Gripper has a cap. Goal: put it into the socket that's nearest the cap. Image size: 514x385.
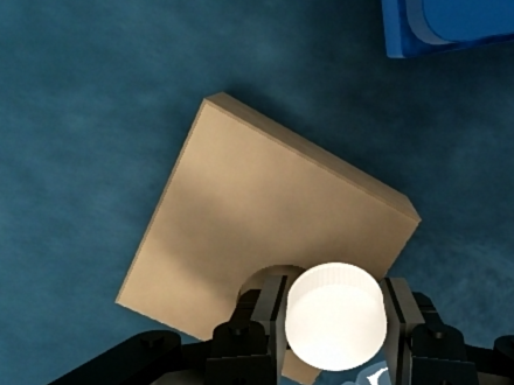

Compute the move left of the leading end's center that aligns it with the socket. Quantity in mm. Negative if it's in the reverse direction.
17
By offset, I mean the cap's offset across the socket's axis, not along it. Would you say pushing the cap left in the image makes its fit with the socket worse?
No
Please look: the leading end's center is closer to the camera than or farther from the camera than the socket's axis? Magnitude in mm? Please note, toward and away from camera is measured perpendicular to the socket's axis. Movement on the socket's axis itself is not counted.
5 mm closer
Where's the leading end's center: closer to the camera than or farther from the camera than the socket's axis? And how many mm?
5 mm closer
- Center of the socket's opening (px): [284, 308]
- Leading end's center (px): [335, 306]
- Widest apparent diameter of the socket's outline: 97 px
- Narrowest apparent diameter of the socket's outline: 84 px
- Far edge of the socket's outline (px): [283, 349]
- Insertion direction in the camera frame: [-0.03, -0.40, 0.92]
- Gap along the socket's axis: 6 mm
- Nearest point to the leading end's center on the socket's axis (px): [283, 317]
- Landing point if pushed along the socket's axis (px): [334, 297]
